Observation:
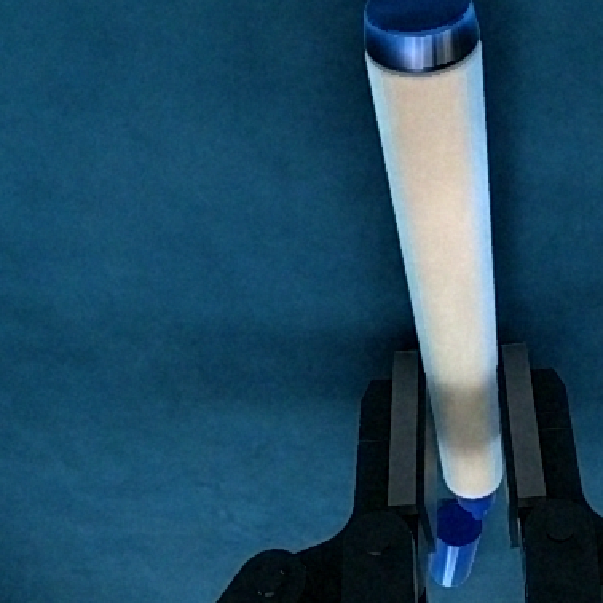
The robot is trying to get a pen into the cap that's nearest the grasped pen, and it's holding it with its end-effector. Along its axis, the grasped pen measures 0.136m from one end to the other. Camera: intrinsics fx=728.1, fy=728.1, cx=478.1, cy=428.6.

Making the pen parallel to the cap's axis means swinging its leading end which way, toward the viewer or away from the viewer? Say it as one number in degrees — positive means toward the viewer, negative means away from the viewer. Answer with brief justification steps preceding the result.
If it were straight, the pen would be seen about 29° from end-on
It's seen about 27° from end-on
Its tail end leans 29 - 27 = 2° toward the viewer, so its leading end points away from the viewer
=> 2
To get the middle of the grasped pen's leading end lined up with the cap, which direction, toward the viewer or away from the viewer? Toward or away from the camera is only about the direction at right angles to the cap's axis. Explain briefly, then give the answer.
Leading end at (478, 513), cap at (457, 523)
Gap along the axis ≈ 6.5 mm
Pushed straight in, it lands at (476, 524)
Its miss has a component of 3.2 px away from the viewer
Scale that way ≈ 3.15 px/mm
Offset = 3.2 / 3.15 = 1.0 mm
=> toward
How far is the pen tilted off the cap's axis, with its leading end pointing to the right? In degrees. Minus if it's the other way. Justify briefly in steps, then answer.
Leading end at (478, 513)
50 mm back along its center line: (466, 409)
If it were straight, that would be at (501, 405)
The difference has a component of 33.6 px to the left
At about 4.55 px/mm, that's 33.6 / 4.55 = 7.4 mm
Its tail end leans asin(7.4 / 50) = 9° that way, so its leading end points to the right
=> 9
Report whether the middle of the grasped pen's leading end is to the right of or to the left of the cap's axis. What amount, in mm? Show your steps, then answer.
Leading end at (478, 513), cap at (457, 523)
Gap along the axis ≈ 6.5 mm
Pushed straight in, it lands at (476, 524)
Its miss has a component of 18.4 px to the right
Scale that way ≈ 3.53 px/mm
Offset = 18.4 / 3.53 = 5.2 mm
=> 5.2 mm right
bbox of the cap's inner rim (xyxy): [434, 503, 480, 544]
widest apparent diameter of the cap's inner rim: 47 px
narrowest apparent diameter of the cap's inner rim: 41 px
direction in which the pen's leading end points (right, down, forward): [0.05, 0.55, 0.83]
